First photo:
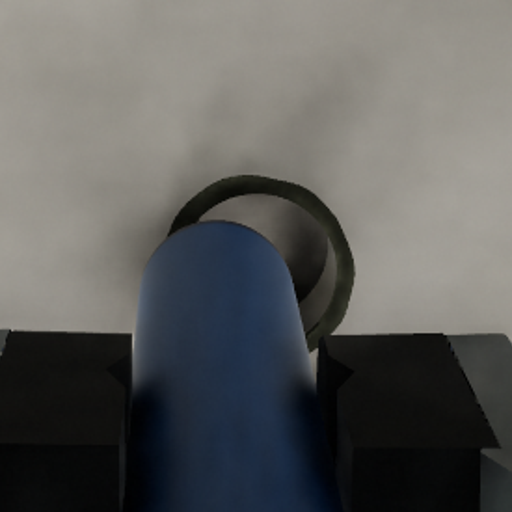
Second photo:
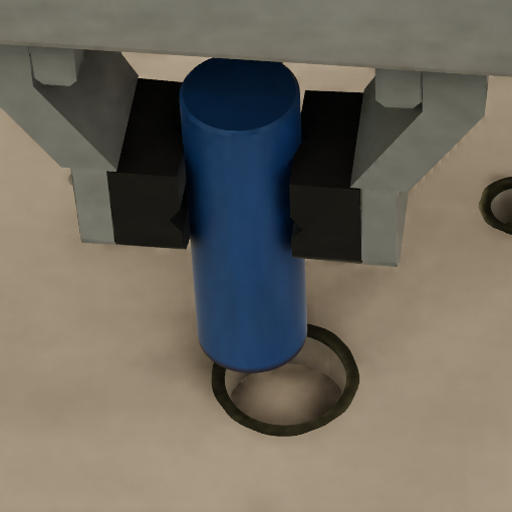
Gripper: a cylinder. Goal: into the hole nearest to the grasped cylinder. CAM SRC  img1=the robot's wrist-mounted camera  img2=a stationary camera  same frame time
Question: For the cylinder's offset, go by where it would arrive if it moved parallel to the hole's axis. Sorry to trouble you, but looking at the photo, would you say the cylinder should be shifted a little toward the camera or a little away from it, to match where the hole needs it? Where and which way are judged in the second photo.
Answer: toward
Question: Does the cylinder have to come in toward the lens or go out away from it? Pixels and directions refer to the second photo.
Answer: in
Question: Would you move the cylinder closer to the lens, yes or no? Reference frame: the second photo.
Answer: Yes
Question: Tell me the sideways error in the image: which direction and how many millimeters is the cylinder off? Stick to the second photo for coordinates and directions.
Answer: Left, 4 mm
